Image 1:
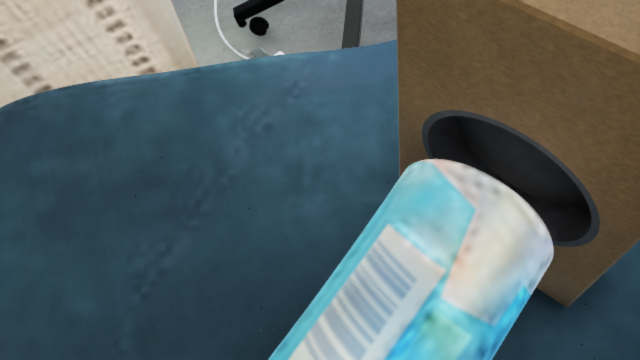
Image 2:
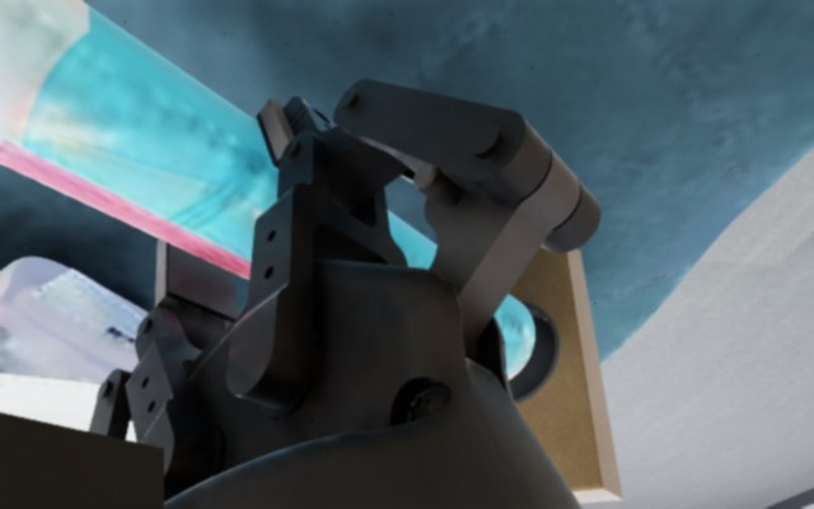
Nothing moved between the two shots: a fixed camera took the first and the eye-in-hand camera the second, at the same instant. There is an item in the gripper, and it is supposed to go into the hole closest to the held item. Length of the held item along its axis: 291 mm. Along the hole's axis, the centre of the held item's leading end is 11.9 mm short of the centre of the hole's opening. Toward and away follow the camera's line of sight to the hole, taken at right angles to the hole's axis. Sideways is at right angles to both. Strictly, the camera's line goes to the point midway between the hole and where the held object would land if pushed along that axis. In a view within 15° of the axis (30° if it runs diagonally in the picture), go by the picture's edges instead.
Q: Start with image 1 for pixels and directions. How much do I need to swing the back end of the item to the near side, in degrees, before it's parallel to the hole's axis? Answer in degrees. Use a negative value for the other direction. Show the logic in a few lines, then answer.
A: If it were straight, the item would be seen about 67° from end-on
It's seen about 63° from end-on
Its back end leans 67 - 63 = 4° to the near side, so its leading end points to the far side
So: -4

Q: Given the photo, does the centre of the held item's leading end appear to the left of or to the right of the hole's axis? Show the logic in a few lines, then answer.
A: Leading end at (477, 210), hole at (502, 181)
Gap along the axis ≈ 11.9 mm
Pushed straight in, it lands at (500, 180)
Its miss has a component of 2.2 px left
Scale that way ≈ 3.57 px/mm
Offset = 2.2 / 3.57 = 0.6 mm
So: left

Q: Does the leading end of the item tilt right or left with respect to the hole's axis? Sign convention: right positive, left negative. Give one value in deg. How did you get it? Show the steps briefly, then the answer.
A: Leading end at (477, 210)
30 mm back along its center line: (421, 294)
If it were straight, that would be at (415, 292)
The difference has a component of 6.1 px right
At about 3.86 px/mm, that's 6.1 / 3.86 = 1.6 mm
Its back end leans asin(1.6 / 30) = 3° that way, so its leading end points left
So: -3

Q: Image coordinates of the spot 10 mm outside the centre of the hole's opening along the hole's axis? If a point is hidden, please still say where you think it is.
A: (483, 206)

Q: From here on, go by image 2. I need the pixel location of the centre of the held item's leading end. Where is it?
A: (494, 342)

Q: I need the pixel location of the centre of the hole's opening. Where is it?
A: (505, 351)

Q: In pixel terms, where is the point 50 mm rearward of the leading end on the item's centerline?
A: (428, 304)

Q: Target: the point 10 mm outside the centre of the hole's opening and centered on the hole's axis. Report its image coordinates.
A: (494, 344)

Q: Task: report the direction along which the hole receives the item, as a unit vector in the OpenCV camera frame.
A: [0.60, 0.49, 0.63]

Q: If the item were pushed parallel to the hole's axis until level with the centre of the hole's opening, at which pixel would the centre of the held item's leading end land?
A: (506, 351)
